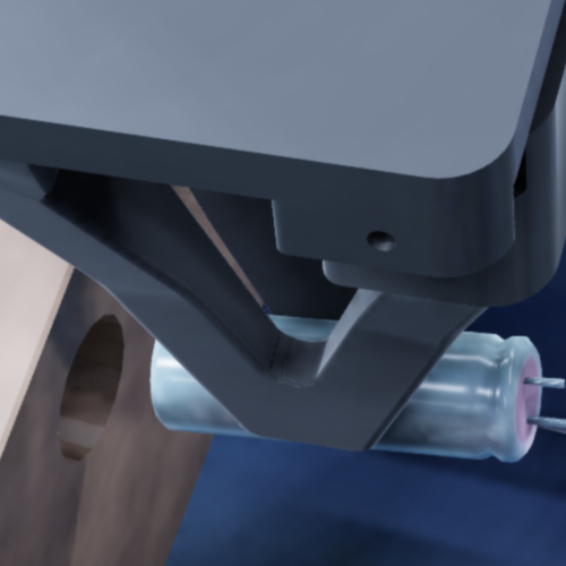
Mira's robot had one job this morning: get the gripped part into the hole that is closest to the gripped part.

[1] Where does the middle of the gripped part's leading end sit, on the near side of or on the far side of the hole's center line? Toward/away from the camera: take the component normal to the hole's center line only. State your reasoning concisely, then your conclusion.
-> Leading end at (169, 367), hole at (91, 388)
Gap along the axis ≈ 10.4 mm
Pushed straight in, it lands at (83, 343)
Its miss has a component of 20.5 px to the near side
Scale that way ≈ 3.08 px/mm
Offset = 20.5 / 3.08 = 6.7 mm
Final answer: near side
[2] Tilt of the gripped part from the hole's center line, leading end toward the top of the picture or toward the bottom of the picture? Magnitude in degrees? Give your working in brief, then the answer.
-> Leading end at (169, 367)
30 mm back along its center line: (432, 391)
If it were straight, that would be at (423, 439)
The difference has a component of 48.6 px toward the top of the picture
At about 9.33 px/mm, that's 48.6 / 9.33 = 5.2 mm
Its back end leans asin(5.2 / 30) = 10° that way, so its leading end points toward the bottom of the picture
Final answer: 10° down
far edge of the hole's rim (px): (116, 395)
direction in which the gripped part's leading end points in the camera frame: [-0.95, -0.10, 0.30]
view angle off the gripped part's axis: 71°
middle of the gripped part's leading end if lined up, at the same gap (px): (176, 412)
